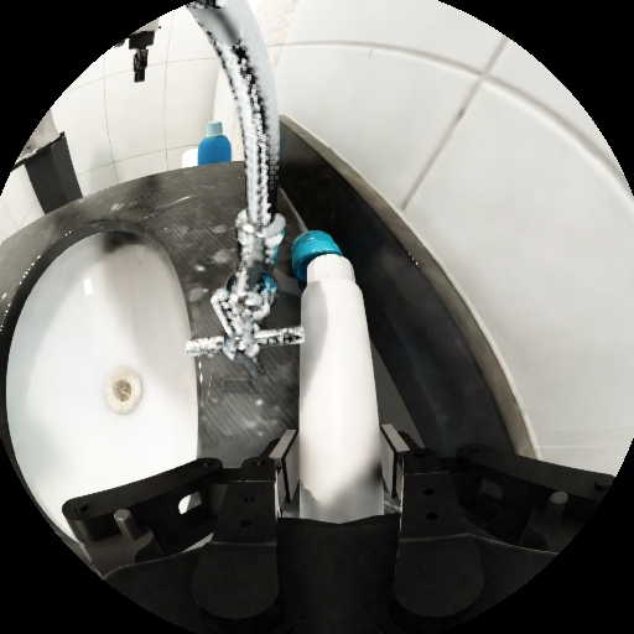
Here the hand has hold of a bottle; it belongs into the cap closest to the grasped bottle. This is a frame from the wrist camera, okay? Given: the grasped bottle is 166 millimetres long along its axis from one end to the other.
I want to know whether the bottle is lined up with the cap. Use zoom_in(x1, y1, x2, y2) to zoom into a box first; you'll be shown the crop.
zoom_in(210, 180, 470, 440)
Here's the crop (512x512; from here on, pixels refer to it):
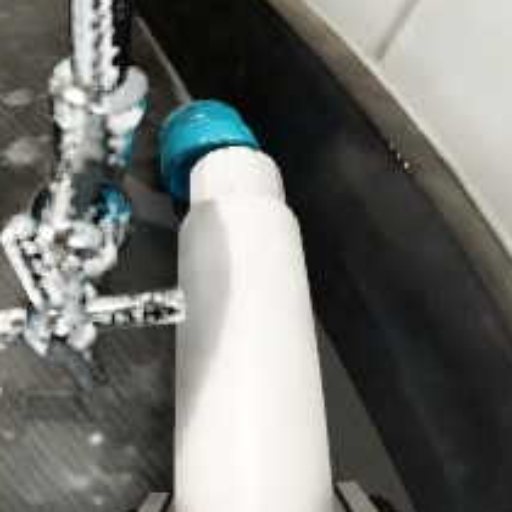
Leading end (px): [235, 180]
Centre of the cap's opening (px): [215, 174]
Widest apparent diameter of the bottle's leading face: 90 px
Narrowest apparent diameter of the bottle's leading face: 62 px
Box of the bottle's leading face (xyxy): [190, 146, 280, 209]
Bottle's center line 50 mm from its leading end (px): [243, 298]
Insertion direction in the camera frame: [-0.24, -0.86, 0.44]
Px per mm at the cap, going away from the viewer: 1.6
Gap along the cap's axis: 7.5 mm
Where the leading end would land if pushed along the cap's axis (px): [229, 165]
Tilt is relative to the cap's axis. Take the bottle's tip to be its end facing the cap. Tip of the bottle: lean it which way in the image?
Left
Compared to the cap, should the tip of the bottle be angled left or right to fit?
Left.
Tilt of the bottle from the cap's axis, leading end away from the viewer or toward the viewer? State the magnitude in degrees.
Away, 9°
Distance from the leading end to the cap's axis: 7.1 mm
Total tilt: 14°
